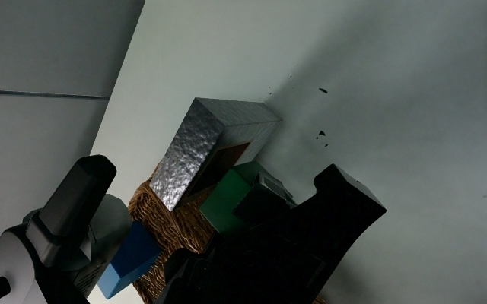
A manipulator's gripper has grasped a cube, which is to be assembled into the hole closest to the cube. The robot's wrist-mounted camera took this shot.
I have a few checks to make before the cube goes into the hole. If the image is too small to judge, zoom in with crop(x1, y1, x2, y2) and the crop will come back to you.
crop(160, 120, 280, 240)
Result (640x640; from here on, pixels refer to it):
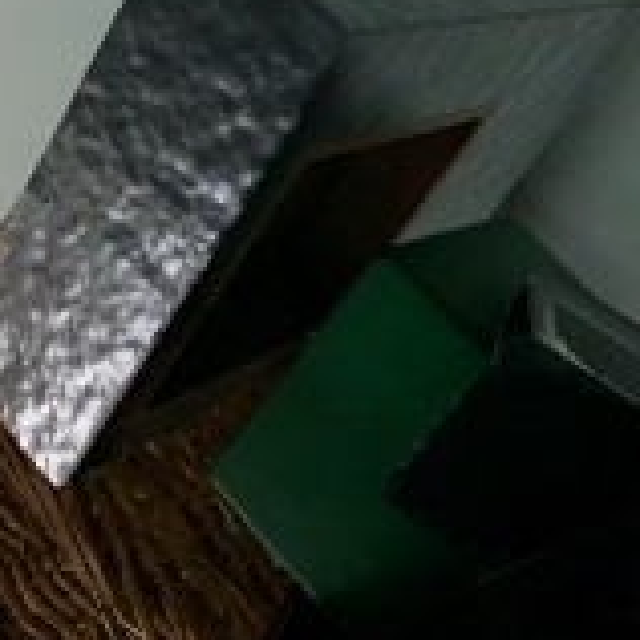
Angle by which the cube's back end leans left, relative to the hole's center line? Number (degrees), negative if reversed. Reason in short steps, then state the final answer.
Leading end at [365, 331]
10 mm back along its center line: [406, 374]
If it were straight, that would be at [406, 374]
The difference has a component of 0.2 px left
At about 6.15 px/mm, that's 0.2 / 6.15 = 0.0 mm
Its back end leans asin(0.0 / 10) = 0° that way
So: 0
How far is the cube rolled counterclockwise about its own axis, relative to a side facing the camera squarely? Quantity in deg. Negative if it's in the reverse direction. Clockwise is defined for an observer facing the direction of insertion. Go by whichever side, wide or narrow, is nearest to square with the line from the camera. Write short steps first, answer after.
Across its leading end, its midline runs from [284, 430] to [453, 224]
Square to the camera, that would run from [255, 437] to [470, 228]
So it's rolled about 28° counterclockwise
So: 28
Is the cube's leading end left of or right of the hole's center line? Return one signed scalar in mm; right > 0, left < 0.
-3.8
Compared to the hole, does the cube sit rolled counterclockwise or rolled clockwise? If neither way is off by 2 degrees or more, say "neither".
Clockwise
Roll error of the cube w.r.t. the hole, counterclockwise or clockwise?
Clockwise
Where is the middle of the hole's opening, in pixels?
[324, 255]
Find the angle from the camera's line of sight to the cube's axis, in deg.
77
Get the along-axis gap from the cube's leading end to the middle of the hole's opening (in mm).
11.3
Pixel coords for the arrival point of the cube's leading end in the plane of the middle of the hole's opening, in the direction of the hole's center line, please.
[319, 284]
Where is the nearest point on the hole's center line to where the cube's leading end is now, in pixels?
[371, 304]
